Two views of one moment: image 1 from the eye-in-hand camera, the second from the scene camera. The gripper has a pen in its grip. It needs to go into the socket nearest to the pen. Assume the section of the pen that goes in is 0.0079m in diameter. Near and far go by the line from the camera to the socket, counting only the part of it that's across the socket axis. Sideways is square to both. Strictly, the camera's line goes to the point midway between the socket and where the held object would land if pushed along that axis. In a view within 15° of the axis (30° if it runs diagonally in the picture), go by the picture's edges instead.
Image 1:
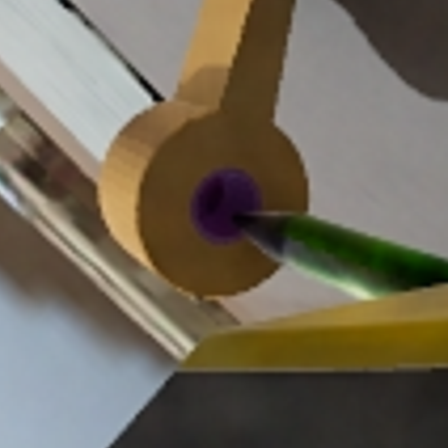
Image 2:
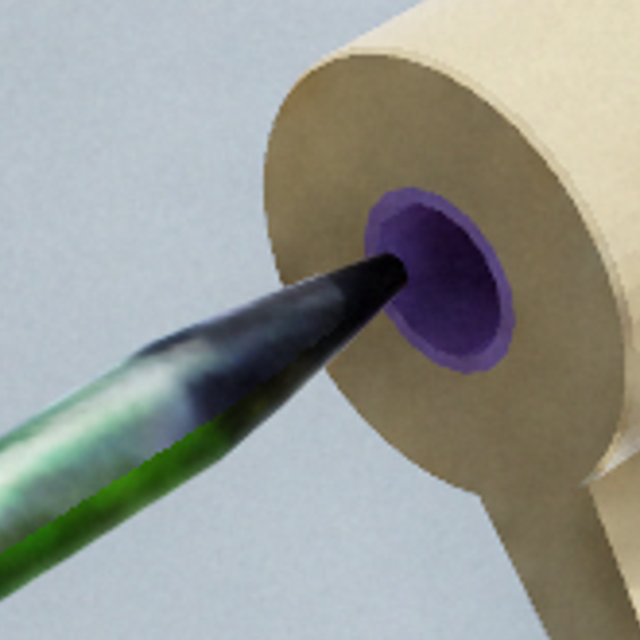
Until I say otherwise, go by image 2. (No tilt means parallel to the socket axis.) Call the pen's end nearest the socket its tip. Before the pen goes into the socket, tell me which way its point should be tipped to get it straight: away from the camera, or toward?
Away
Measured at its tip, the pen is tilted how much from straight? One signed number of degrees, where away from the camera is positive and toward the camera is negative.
-6°
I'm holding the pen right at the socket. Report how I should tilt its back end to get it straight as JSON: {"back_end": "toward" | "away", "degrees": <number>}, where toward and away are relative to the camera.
{"back_end": "toward", "degrees": 6}
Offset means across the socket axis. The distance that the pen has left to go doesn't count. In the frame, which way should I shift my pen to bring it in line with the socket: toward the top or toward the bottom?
bottom
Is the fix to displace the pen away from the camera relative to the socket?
No
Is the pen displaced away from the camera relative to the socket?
Yes
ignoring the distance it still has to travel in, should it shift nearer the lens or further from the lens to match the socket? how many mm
nearer the lens, 1.6 mm
